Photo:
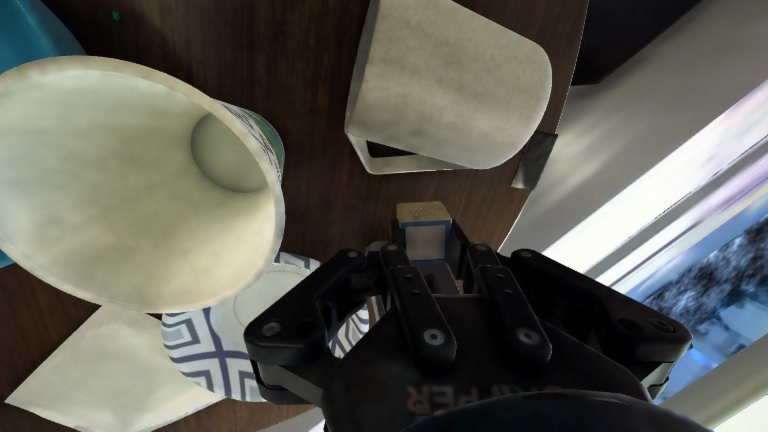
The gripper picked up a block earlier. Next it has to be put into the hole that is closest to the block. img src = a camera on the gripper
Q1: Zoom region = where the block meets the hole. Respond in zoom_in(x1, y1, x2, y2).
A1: zoom_in(330, 190, 500, 360)
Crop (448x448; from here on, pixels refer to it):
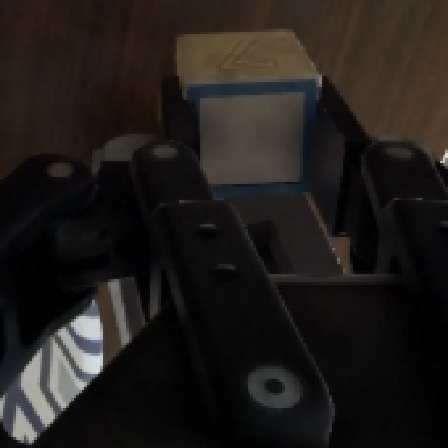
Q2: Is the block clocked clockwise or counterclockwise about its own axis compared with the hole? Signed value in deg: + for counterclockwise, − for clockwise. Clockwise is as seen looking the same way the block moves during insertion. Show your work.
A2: Across its leading end, its midline runs from (181, 168) to (301, 161)
Matched to the hole, that would run from (183, 173) to (298, 157)
So it's rolled about 9° clockwise
=> -9
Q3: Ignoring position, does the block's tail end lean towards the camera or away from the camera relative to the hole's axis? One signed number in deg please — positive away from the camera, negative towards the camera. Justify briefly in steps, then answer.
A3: If it were straight, the block would be seen about 43° from end-on
It's seen about 59° from end-on
Its tail end leans 59 - 43 = 16° away from the camera, so its leading end points towards the camera
=> 16
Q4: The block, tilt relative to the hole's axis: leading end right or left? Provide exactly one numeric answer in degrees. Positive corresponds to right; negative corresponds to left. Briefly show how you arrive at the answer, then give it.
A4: Leading end at (241, 165)
30 mm back along its center line: (243, 54)
If it were straight, that would be at (247, 72)
The difference has a component of 4.5 px left
At about 4.43 px/mm, that's 4.5 / 4.43 = 1.0 mm
Its tail end leans asin(1.0 / 30) = 2° that way, so its leading end points right
=> 2
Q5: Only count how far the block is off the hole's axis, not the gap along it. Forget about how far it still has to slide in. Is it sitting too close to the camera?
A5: No
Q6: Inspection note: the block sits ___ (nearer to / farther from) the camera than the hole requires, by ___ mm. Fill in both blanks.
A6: Farther from, 18.8 mm
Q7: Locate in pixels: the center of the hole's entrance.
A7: (232, 282)
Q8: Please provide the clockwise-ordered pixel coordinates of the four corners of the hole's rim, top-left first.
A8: (154, 243), (271, 219), (319, 327), (184, 357)
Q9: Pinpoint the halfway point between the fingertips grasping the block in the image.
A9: (240, 108)
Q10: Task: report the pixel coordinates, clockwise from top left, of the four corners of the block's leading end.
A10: (177, 138), (288, 132), (317, 196), (186, 202)
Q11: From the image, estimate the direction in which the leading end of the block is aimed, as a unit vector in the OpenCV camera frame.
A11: [0.04, 0.92, 0.40]
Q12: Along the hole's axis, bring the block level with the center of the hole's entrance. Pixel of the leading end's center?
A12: (238, 223)
